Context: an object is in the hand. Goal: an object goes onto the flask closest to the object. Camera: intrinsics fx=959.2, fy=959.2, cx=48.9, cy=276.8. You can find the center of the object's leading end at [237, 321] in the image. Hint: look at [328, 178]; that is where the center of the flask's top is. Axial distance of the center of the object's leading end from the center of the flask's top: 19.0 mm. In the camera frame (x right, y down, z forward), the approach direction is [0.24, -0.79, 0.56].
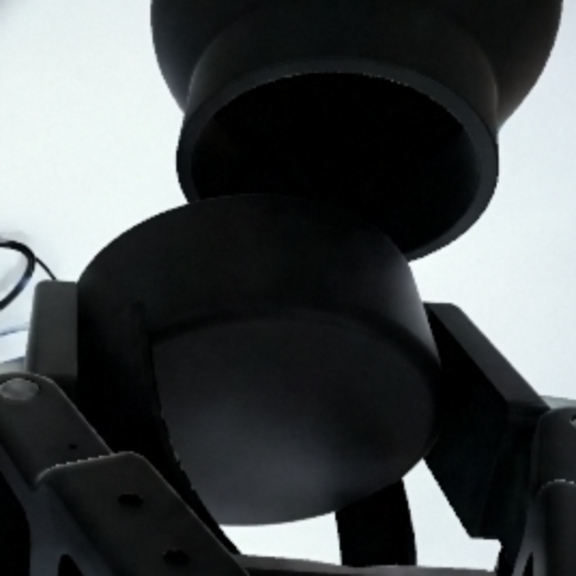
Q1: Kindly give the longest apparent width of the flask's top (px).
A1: 323 px
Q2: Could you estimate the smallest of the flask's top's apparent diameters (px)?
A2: 216 px
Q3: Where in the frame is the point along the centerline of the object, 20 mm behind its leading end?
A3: [249, 415]
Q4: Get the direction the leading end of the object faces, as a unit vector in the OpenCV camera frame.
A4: [0.04, -0.71, 0.70]
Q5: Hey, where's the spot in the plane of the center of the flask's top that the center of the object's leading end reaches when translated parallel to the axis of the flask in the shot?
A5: [250, 238]
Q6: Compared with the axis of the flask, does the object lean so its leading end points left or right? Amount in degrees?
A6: Left, 12°
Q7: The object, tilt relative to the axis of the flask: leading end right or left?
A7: Left
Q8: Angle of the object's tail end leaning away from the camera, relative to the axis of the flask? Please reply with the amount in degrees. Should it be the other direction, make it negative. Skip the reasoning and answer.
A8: -8
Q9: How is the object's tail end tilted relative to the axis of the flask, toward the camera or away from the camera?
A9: Toward
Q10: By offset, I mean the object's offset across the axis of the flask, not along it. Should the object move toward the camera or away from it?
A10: toward
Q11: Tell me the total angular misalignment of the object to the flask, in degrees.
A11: 14°
